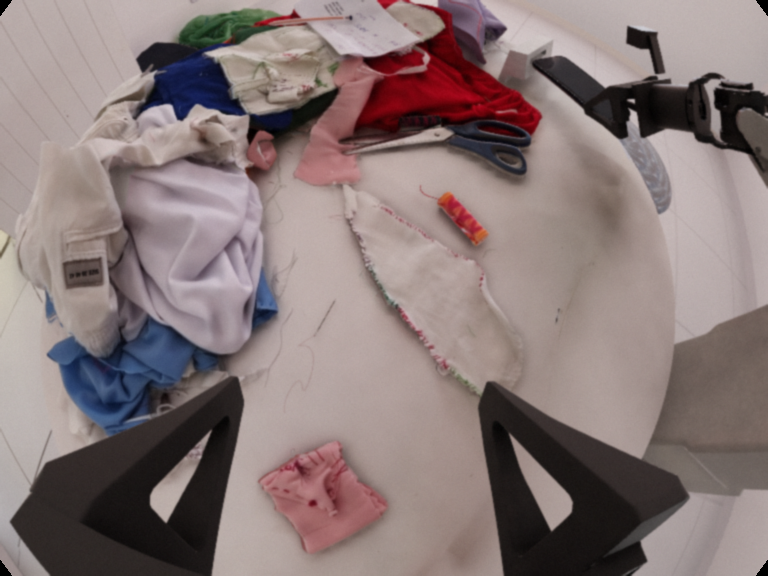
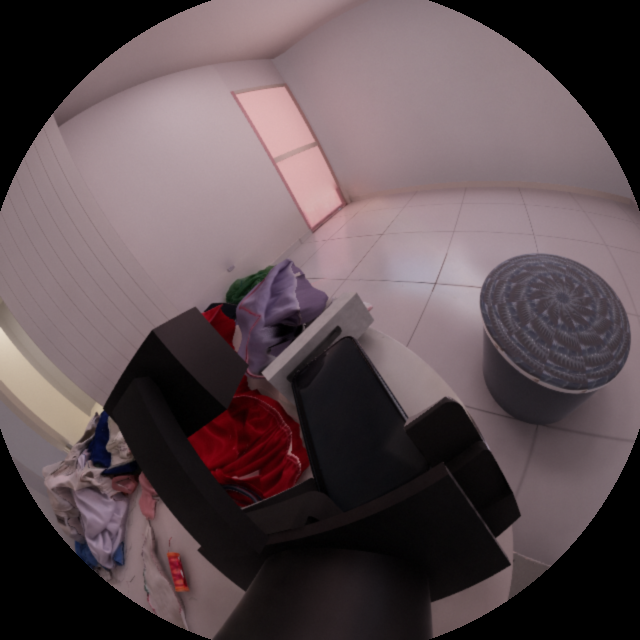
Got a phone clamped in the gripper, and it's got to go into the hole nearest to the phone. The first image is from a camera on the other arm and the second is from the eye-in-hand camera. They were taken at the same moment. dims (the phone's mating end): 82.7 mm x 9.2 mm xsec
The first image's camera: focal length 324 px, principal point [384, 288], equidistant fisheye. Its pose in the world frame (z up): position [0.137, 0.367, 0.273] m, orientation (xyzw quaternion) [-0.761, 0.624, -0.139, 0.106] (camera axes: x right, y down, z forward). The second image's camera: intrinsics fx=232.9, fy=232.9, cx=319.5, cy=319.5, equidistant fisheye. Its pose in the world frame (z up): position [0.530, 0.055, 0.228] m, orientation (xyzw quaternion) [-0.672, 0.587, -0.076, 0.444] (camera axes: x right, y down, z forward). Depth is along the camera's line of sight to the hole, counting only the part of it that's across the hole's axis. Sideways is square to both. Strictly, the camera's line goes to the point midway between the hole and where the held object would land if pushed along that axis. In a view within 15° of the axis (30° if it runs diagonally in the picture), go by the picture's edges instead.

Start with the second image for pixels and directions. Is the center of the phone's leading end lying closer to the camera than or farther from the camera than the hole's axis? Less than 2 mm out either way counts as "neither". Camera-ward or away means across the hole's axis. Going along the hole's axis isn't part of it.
neither
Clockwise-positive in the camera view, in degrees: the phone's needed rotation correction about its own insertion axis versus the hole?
6°
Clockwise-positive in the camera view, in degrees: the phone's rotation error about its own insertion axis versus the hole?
-6°
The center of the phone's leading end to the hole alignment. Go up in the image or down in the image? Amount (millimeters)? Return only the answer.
0 mm
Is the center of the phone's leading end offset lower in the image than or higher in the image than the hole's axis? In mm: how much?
0 mm
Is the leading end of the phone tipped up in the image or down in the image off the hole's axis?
Up
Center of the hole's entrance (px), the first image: [538, 56]
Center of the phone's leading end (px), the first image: [545, 59]
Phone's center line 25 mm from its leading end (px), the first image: [556, 66]
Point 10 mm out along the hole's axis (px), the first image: [544, 58]
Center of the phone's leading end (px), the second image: [320, 356]
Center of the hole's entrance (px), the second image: [315, 353]
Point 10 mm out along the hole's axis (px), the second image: [319, 355]
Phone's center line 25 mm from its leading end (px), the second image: [326, 371]
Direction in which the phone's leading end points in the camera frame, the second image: [-0.24, -0.47, 0.85]
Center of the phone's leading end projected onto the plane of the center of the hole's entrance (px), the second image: [314, 354]
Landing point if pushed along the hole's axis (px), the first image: [538, 56]
